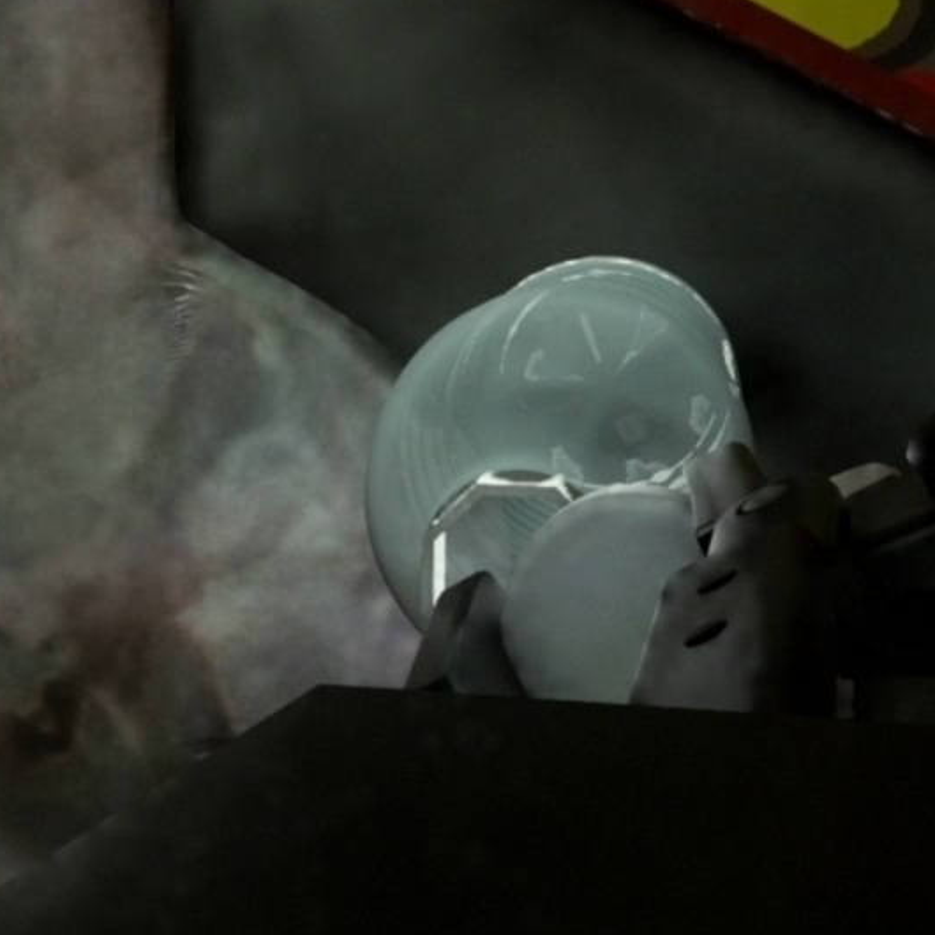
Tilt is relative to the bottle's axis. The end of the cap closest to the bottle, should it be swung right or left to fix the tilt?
It should be swung left.
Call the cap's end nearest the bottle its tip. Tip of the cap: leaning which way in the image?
Right
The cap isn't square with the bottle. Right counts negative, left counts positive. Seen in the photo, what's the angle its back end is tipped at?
4°
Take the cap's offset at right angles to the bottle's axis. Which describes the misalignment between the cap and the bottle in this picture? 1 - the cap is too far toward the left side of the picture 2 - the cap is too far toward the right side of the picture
2
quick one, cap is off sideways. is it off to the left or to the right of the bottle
to the right
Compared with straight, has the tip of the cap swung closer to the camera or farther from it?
farther
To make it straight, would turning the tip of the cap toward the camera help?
Yes
